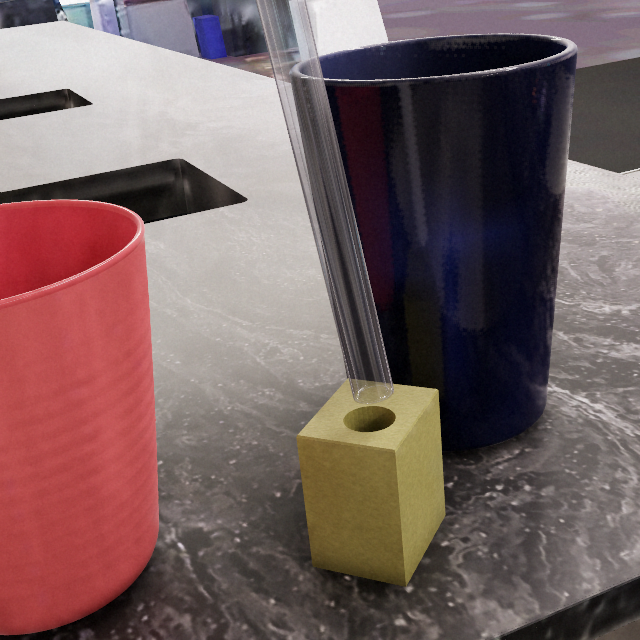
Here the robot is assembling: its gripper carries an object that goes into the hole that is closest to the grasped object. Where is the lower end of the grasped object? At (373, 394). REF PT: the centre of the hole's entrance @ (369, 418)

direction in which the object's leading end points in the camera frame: [0.23, 0.90, 0.38]
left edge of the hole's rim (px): (343, 420)
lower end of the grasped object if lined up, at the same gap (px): (366, 385)
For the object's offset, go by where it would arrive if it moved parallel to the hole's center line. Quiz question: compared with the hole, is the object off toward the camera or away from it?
Toward it
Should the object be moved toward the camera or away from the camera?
away from the camera
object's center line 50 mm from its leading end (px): (323, 180)
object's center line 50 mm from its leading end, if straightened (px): (354, 176)
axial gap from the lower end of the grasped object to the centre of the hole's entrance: 8.6 mm
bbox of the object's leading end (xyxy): [353, 383, 394, 404]
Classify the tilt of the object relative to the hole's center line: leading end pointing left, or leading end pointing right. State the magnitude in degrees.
right, 7.4°
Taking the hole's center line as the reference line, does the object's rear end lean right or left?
left
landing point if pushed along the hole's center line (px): (376, 427)
